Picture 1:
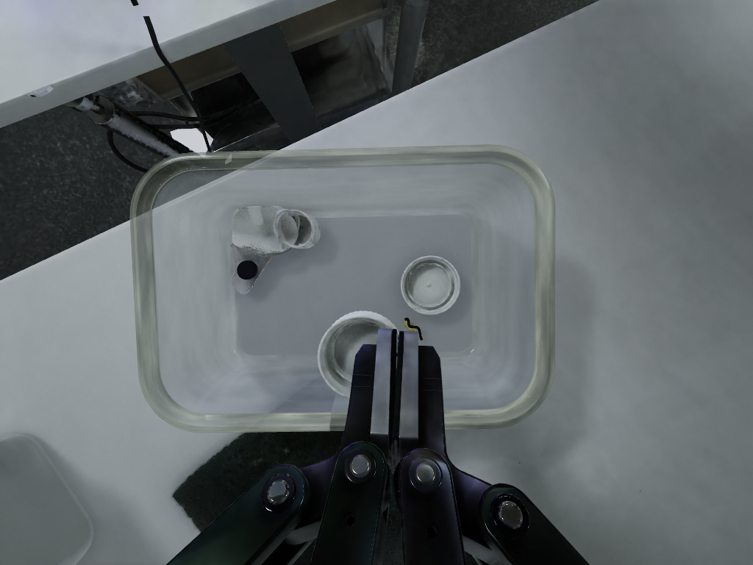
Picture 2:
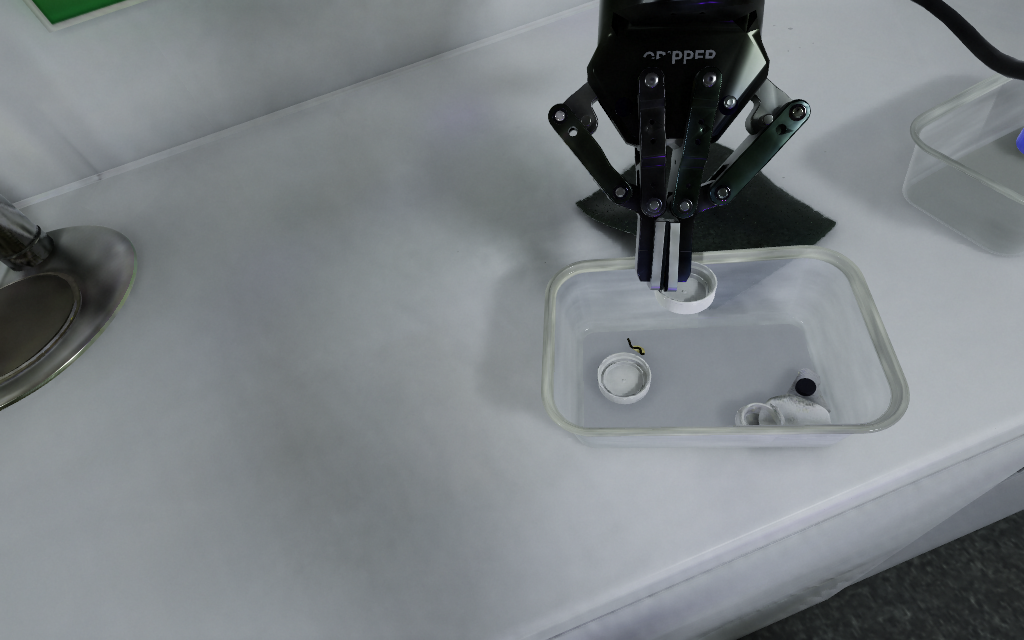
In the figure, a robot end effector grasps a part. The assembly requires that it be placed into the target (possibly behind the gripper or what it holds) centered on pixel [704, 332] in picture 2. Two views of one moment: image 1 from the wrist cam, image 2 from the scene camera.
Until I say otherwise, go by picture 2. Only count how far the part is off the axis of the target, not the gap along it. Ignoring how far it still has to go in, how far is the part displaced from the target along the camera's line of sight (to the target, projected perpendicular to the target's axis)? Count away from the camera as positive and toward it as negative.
+19.7 mm
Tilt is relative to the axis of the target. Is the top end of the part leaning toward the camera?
No
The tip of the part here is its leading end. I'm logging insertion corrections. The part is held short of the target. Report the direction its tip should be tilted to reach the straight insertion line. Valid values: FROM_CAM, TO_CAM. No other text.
FROM_CAM
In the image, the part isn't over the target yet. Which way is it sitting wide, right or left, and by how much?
Left, 13.6 mm
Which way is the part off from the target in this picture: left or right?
left
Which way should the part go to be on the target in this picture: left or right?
right
